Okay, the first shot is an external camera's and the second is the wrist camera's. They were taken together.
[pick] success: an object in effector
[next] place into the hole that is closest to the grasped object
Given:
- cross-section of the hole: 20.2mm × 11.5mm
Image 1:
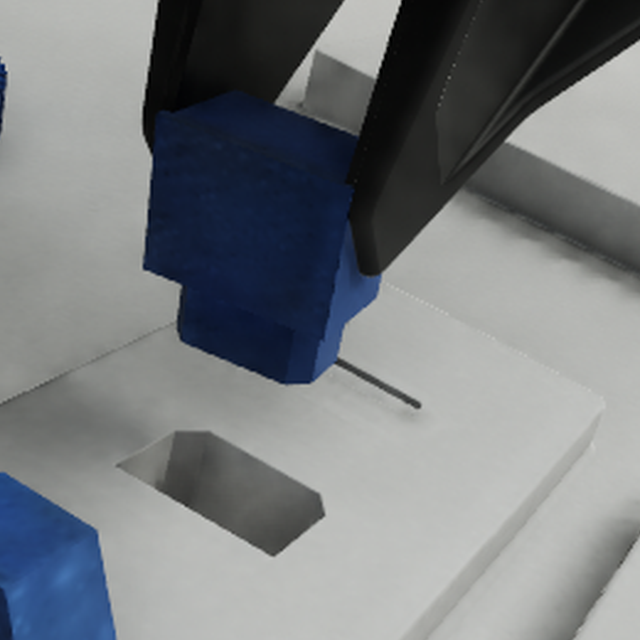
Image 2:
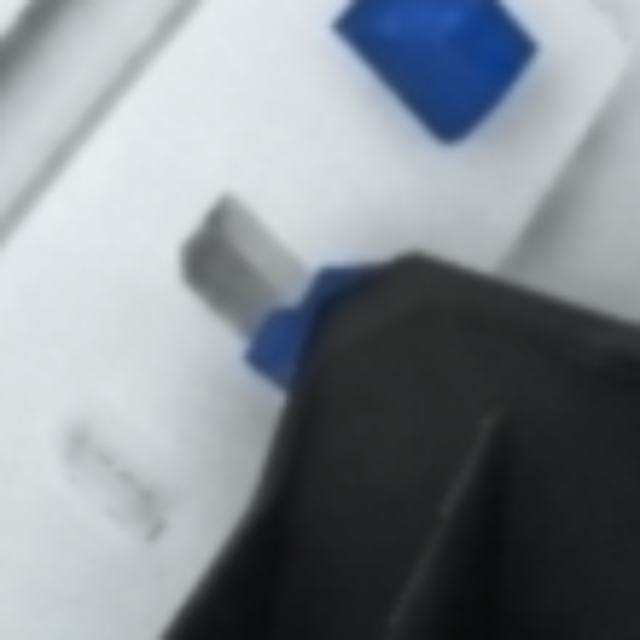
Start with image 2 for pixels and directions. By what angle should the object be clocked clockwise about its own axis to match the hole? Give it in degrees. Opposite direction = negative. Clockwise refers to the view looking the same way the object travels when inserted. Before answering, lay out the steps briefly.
Across its leading end, its midline runs from (296, 403) to (330, 340)
Matched to the hole, that would run from (294, 401) to (332, 342)
So it's rolled about 5° anticlockwise
So: 5
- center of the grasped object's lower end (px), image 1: (252, 348)
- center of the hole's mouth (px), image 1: (229, 484)
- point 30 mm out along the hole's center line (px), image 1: (287, 245)
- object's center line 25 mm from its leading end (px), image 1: (284, 141)
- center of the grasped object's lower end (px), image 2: (313, 371)
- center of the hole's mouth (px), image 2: (260, 285)
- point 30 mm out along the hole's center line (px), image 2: (423, 277)
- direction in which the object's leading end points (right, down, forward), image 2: [-0.63, -0.03, 0.78]
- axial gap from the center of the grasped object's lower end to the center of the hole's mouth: 11.6 mm
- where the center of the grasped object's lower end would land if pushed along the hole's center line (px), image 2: (256, 370)
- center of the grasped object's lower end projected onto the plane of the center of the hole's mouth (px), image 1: (232, 431)
